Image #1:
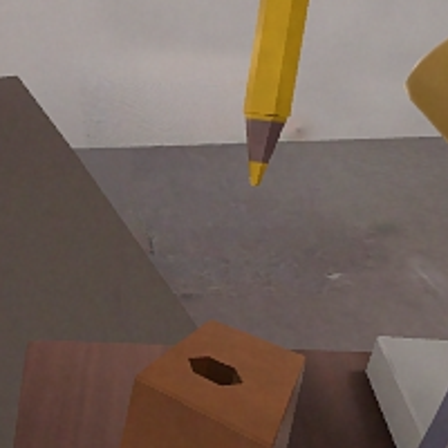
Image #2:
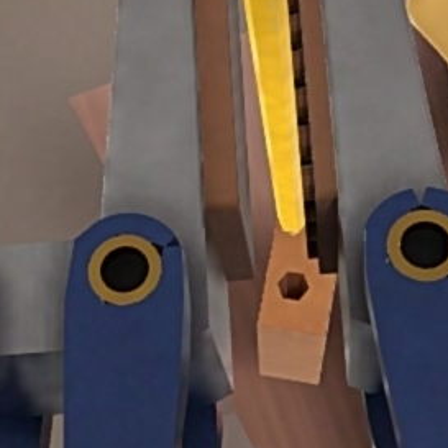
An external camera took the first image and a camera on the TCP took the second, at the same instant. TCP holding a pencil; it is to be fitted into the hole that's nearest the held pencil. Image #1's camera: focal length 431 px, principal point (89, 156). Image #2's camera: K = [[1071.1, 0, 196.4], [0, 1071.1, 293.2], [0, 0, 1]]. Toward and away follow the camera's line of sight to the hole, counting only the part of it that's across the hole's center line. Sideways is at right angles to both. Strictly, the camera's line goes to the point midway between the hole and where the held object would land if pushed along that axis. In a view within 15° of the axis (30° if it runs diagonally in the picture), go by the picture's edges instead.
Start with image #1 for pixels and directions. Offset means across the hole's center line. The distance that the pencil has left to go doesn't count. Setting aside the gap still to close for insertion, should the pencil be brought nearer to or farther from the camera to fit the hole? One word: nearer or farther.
nearer
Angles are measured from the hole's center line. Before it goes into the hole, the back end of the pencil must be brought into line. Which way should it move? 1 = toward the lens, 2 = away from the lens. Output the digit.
2
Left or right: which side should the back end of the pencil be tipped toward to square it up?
Right
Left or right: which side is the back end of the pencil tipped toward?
Left
